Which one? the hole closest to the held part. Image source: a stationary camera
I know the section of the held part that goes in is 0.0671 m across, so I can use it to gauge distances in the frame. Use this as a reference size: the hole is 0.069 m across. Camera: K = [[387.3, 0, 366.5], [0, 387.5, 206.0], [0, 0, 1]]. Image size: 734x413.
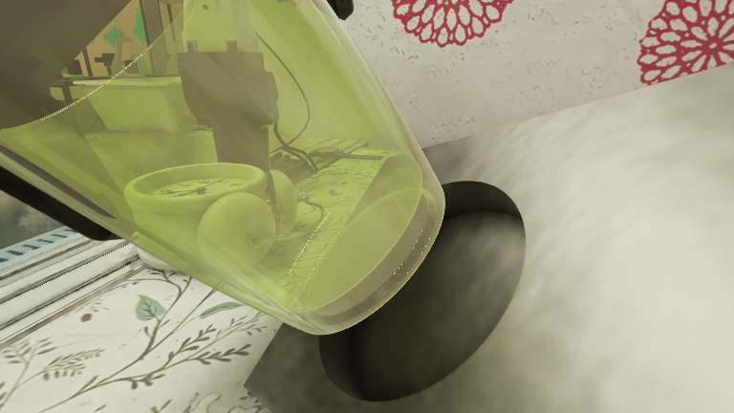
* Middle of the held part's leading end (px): (368, 251)
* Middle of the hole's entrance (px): (407, 273)
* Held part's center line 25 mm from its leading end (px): (312, 198)
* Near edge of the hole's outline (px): (484, 341)
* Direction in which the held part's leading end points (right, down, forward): [0.67, 0.66, 0.35]
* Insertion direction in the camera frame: [0.66, 0.63, 0.42]
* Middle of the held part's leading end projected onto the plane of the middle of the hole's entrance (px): (375, 257)
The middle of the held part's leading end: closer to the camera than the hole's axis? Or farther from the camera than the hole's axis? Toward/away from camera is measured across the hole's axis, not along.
Farther
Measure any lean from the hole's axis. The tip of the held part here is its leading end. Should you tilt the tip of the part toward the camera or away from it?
away
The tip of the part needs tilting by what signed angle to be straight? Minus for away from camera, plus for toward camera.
-4°
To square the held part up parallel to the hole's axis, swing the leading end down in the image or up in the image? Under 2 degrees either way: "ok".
ok
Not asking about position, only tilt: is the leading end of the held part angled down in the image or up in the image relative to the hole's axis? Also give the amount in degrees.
1 degree down
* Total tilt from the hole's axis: 5 degrees
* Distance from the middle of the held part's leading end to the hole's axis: 18.7 mm
